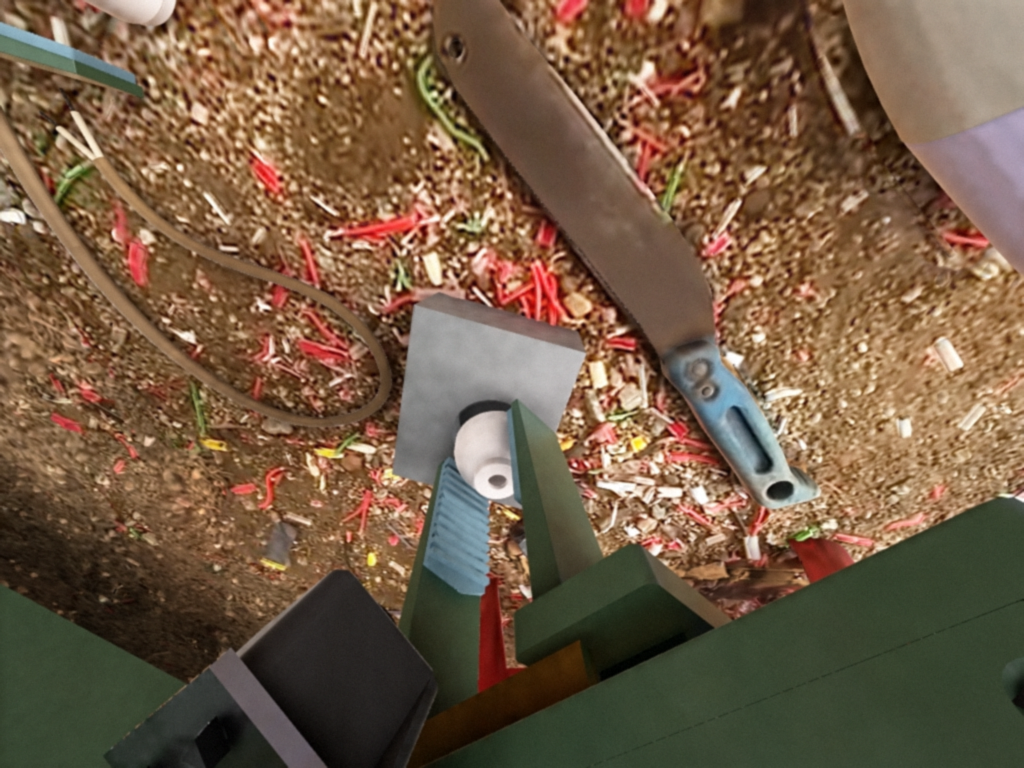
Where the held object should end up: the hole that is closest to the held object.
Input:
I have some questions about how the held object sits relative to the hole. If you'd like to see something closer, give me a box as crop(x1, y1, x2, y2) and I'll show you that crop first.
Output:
crop(450, 350, 620, 520)
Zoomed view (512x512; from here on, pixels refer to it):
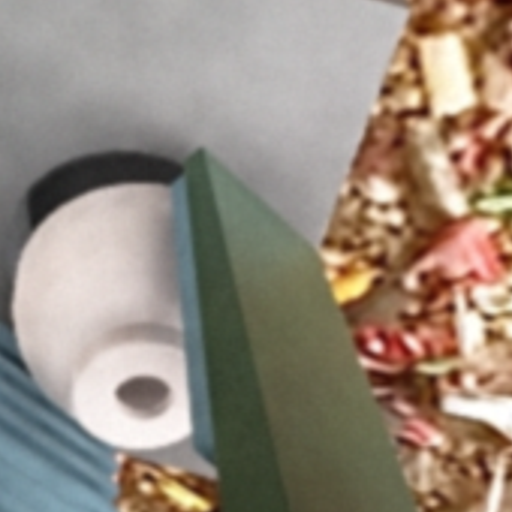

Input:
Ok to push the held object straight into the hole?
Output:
Not yet. Swing the held object's tail end 9.3 degrees to the left, pivoting on its leading end. Shift the held object 2.1 mm to the left. Then guide it straight in.

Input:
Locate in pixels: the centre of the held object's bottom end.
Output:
(138, 284)

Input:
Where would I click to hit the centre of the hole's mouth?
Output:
(128, 261)

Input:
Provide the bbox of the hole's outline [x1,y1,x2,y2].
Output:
[7, 150, 253, 361]

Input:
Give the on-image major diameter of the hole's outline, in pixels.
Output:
249 px

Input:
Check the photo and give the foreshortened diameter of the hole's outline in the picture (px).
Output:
208 px

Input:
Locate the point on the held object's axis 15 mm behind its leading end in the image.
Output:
(141, 355)

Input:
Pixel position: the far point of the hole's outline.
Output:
(106, 358)

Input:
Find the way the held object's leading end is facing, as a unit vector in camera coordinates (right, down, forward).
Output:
[-0.07, -0.46, 0.89]

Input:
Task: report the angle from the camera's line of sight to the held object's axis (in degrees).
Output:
38.0 degrees

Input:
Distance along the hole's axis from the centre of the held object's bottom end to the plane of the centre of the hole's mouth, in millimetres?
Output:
4.5 mm

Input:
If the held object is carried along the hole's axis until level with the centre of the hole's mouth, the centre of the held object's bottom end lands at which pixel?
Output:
(142, 266)

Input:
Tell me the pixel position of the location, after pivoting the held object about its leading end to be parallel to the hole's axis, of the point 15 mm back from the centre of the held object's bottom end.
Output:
(123, 350)
